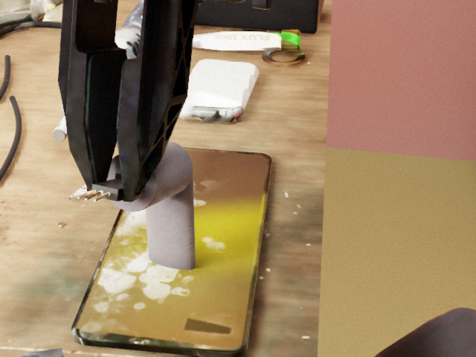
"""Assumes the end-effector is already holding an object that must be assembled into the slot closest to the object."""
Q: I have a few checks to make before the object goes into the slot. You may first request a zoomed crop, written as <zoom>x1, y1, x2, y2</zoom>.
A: <zoom>70, 150, 170, 250</zoom>
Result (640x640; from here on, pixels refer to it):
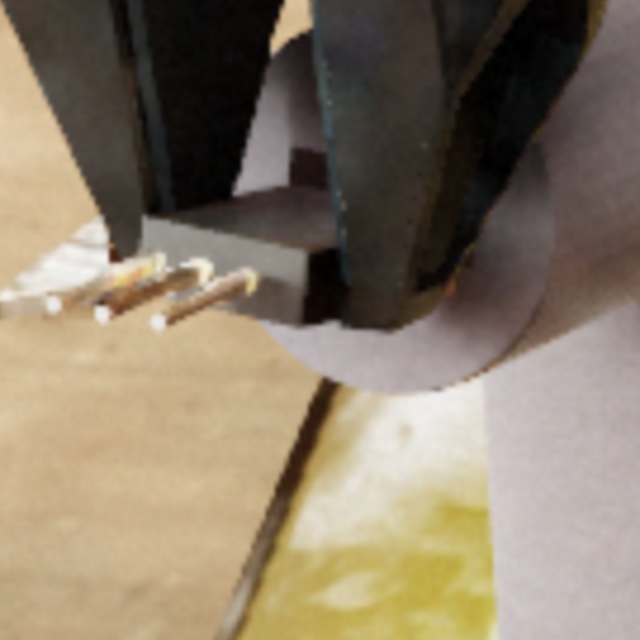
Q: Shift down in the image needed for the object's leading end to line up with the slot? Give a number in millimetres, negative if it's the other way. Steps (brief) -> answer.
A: Leading end at (372, 237), slot at (382, 207)
Gap along the axis ≈ 1.2 mm
Pushed straight in, it lands at (381, 234)
Its miss has a component of 24.5 px down in the image
Scale that way ≈ 16.88 px/mm
Offset = 24.5 / 16.88 = 1.5 mm
So: -1.5
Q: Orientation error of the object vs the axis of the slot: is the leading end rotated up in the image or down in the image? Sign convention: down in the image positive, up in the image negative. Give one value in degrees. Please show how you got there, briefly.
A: Leading end at (372, 237)
30 mm back along its center line: (114, 305)
If it were straight, that would be at (124, 339)
The difference has a component of 35.0 px up in the image
At about 18.6 px/mm, that's 35.0 / 18.6 = 1.9 mm
Its back end leans asin(1.9 / 30) = 4° that way, so its leading end points down in the image
So: 4
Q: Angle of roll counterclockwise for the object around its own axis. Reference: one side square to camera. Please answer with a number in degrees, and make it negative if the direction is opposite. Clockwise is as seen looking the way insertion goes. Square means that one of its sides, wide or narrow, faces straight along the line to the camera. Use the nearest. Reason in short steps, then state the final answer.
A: Across its leading end, its midline runs from (368, 274) to (376, 201)
Square to the camera, that would run from (381, 273) to (363, 201)
So it's rolled about 24° clockwise
So: -24
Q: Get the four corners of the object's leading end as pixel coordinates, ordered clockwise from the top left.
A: (289, 183), (464, 220), (455, 293), (281, 255)
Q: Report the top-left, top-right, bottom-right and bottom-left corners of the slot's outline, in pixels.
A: (291, 146), (482, 186), (473, 269), (283, 228)
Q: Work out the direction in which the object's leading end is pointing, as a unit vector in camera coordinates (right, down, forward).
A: [0.34, -0.11, 0.93]
